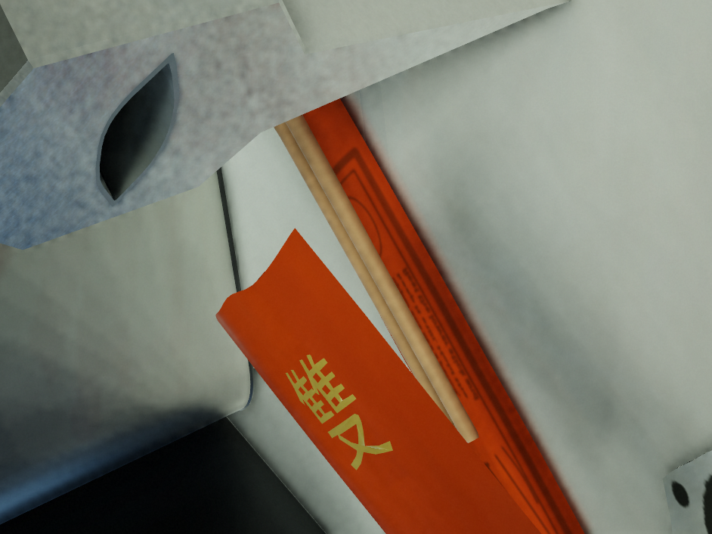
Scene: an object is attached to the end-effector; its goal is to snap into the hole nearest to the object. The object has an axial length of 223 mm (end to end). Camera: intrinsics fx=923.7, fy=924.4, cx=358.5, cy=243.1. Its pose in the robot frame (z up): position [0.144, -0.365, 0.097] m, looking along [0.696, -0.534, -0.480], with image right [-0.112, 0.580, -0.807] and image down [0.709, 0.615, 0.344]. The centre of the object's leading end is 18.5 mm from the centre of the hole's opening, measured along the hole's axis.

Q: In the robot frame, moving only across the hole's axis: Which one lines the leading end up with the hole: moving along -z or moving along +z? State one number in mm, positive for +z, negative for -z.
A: 3.5
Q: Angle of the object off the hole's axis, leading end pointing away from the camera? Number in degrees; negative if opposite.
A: -4
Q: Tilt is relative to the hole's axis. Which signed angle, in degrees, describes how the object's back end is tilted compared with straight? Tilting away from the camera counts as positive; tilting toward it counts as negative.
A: +4°
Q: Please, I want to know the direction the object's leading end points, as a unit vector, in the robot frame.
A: [-0.42, -0.89, 0.20]
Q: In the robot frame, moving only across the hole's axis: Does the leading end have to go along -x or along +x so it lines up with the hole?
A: +x
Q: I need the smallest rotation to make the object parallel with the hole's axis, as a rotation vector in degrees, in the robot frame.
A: [10, -5, 0]
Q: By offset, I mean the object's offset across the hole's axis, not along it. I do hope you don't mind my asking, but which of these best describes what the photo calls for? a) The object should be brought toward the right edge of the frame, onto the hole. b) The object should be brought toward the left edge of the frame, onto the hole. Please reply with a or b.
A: b
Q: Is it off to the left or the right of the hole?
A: right
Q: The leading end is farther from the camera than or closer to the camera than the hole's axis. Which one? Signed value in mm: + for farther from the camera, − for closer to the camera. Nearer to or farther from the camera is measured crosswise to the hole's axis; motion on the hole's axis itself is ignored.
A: -0.2
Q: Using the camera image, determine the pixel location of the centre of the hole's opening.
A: (135, 141)
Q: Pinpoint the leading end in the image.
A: (247, 276)
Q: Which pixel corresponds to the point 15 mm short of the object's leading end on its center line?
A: (339, 391)
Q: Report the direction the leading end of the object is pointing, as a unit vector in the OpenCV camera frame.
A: [-0.63, -0.77, 0.09]
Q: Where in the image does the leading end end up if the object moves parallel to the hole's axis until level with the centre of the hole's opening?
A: (168, 124)
